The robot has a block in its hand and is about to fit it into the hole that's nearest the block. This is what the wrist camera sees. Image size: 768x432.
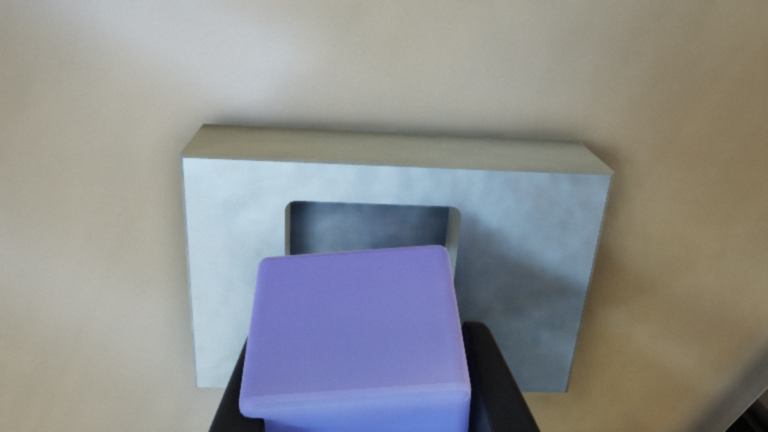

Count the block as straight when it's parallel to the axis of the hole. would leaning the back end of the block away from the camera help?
no
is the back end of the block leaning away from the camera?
yes
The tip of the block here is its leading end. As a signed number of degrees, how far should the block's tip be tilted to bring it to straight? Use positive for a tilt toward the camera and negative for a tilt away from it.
-20°
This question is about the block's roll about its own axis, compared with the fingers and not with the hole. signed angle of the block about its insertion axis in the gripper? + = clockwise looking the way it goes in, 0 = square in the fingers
-8°
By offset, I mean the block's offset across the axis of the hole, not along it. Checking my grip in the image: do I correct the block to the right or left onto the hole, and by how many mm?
Right, 1.8 mm
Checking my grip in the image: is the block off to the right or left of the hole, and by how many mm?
Left, 1.8 mm
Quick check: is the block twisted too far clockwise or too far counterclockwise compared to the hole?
counterclockwise
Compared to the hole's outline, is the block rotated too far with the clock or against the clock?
against
